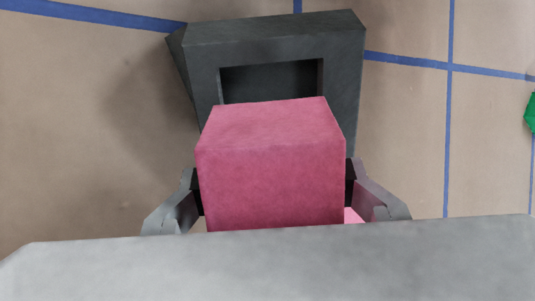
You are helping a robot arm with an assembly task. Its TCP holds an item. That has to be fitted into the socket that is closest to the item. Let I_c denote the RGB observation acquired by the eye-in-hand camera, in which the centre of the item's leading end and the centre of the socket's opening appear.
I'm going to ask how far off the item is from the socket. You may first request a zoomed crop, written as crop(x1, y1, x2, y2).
crop(90, 0, 380, 290)
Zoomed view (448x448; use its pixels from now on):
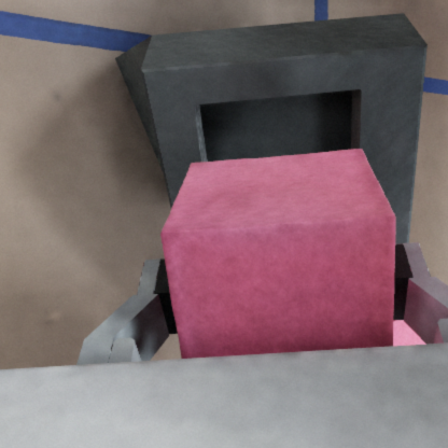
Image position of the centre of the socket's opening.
(281, 170)
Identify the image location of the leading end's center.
(280, 233)
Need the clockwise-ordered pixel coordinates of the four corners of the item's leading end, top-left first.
(187, 161), (362, 147), (363, 298), (208, 310)
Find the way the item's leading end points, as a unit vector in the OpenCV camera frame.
[-0.02, -0.42, 0.91]
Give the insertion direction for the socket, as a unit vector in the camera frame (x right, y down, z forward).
[-0.05, -0.61, 0.79]
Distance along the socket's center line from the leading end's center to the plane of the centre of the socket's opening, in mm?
34.5 mm
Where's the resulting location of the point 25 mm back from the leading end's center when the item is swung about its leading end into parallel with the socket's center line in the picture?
(285, 281)
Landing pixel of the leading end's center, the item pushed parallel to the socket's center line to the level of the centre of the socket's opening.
(275, 181)
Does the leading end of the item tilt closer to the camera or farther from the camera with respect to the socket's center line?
farther
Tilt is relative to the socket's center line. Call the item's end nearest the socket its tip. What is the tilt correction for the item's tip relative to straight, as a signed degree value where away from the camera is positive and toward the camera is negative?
-13°
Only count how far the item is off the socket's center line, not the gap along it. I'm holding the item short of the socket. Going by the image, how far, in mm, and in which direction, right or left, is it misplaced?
2.8 mm, left
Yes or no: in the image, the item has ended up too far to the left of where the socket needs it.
Yes
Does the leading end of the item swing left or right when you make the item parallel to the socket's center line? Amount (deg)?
1° left
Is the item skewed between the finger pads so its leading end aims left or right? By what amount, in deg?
0°
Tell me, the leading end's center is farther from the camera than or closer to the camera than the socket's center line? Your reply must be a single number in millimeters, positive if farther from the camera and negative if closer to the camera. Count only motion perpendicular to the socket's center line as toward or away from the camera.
5.0
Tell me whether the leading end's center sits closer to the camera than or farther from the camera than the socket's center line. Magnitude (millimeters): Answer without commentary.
5.0 mm farther
